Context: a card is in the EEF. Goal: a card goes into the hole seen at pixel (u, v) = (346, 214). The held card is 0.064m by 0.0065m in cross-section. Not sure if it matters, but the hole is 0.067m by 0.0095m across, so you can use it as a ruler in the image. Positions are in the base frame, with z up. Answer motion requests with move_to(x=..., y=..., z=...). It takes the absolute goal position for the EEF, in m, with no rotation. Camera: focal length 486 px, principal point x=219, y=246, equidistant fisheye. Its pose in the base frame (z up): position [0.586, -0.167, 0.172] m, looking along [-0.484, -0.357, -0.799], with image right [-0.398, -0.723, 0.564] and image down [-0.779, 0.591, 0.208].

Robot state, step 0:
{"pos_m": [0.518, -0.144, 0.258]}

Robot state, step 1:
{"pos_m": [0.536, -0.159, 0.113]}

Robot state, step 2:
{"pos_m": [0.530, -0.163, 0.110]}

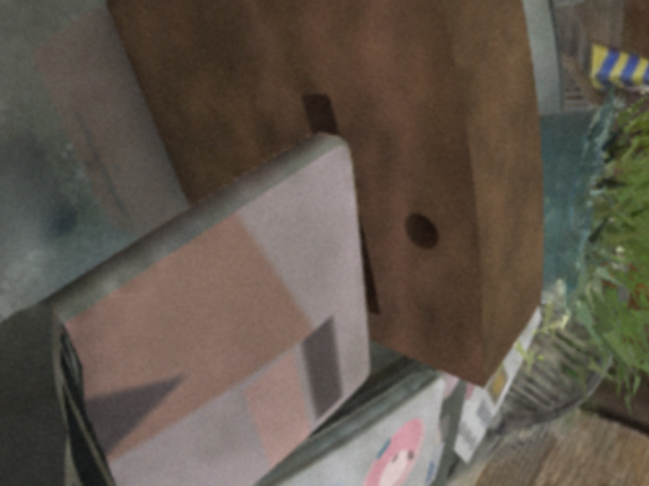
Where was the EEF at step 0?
[0.518, -0.144, 0.258]

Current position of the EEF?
[0.530, -0.163, 0.110]
